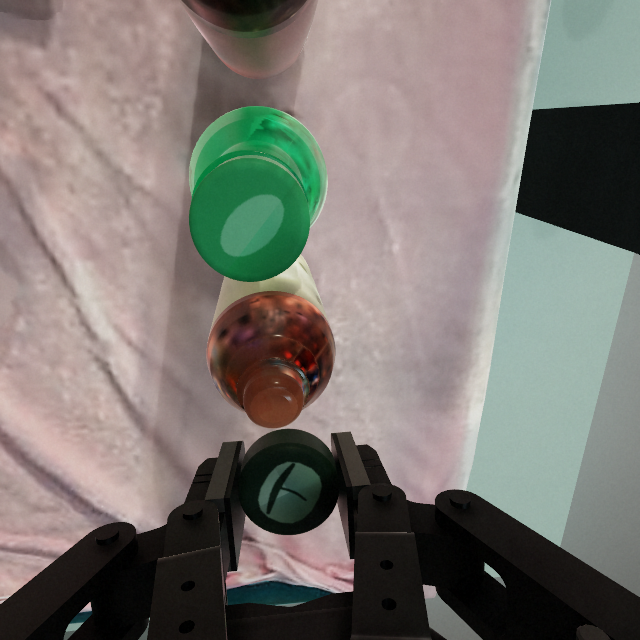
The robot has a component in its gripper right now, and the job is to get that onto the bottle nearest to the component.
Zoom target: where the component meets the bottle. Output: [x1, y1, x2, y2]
[120, 290, 390, 560]
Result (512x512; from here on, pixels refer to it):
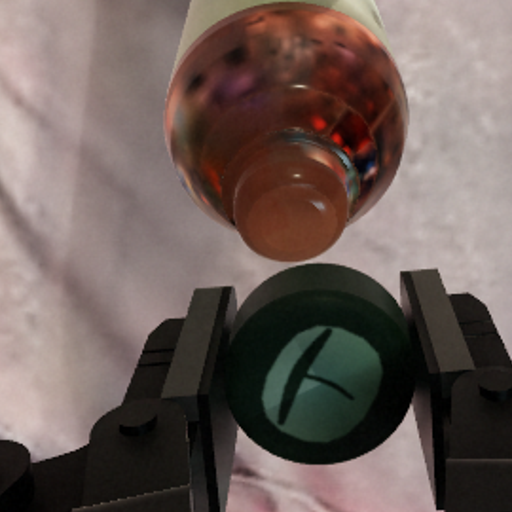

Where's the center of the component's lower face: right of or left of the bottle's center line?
Right

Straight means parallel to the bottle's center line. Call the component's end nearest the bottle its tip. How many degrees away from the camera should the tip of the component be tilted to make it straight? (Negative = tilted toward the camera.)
-16°

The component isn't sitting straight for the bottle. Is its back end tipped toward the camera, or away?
Toward

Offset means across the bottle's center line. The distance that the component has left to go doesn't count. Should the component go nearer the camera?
No

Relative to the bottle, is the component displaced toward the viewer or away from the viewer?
Toward the viewer

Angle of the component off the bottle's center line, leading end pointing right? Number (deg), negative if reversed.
1

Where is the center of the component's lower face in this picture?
[321, 340]

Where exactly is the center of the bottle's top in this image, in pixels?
[292, 225]

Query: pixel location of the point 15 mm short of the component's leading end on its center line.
[323, 383]

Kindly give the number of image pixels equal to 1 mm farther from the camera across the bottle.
3.8

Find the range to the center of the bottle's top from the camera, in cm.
19.4 cm

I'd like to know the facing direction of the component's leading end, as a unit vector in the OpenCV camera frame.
[-0.09, -0.13, 0.99]

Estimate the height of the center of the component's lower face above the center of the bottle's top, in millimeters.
42 mm

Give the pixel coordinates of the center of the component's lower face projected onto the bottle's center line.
[295, 362]

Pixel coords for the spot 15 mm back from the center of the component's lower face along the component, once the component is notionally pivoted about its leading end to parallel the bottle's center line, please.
[325, 405]

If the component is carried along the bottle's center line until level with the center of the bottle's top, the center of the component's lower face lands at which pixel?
[312, 207]
